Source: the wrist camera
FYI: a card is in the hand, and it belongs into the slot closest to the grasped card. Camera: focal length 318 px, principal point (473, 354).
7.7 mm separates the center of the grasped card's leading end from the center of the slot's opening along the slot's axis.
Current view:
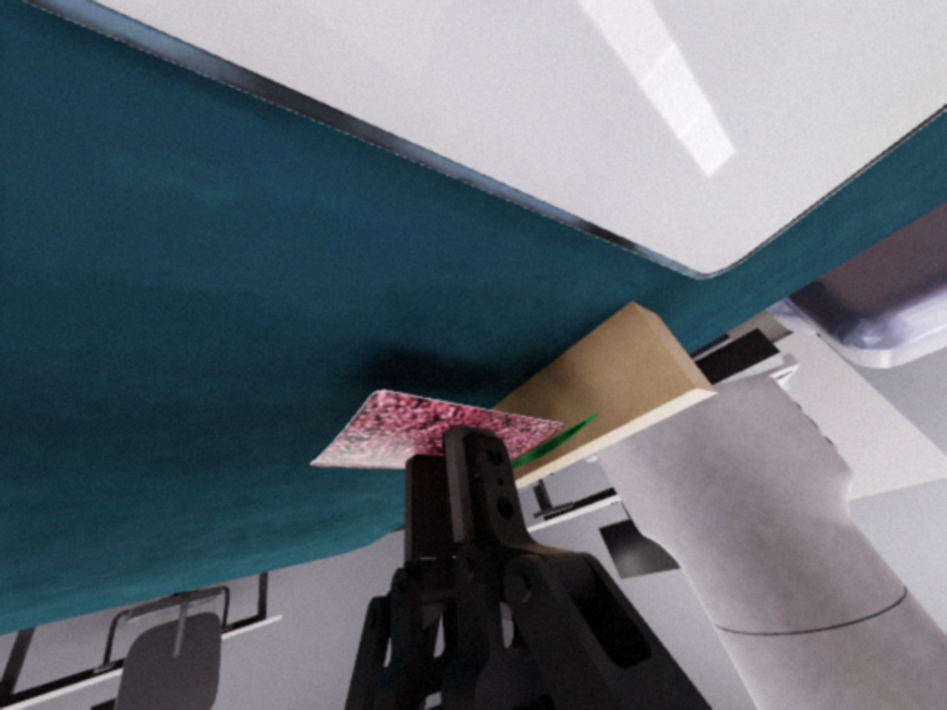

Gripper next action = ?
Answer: Swing the card's tail end 6° toward the bottom of the picture, pivoting on its leading end. Shift the card 1 mm toward the bottom of the picture and 5 mm to the near side. Then slide it straight in.
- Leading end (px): (521, 451)
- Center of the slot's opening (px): (539, 451)
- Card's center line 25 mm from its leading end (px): (482, 448)
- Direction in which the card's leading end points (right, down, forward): [0.76, 0.24, 0.60]
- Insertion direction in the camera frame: [0.76, 0.13, 0.63]
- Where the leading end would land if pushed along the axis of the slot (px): (531, 450)
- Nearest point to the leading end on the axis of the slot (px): (529, 452)
